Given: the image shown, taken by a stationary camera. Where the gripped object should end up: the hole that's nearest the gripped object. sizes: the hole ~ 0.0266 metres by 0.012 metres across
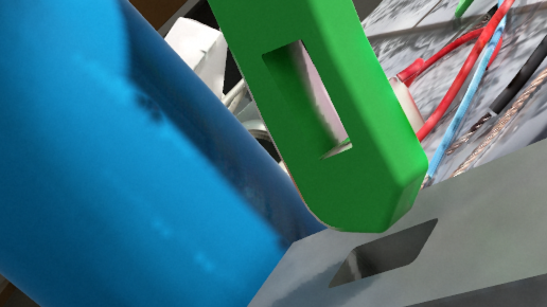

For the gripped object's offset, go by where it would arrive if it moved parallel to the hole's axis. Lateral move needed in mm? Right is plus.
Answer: -4.0 mm

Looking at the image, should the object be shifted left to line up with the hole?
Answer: Yes

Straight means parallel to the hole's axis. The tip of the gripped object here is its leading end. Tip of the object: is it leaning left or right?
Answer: Left.
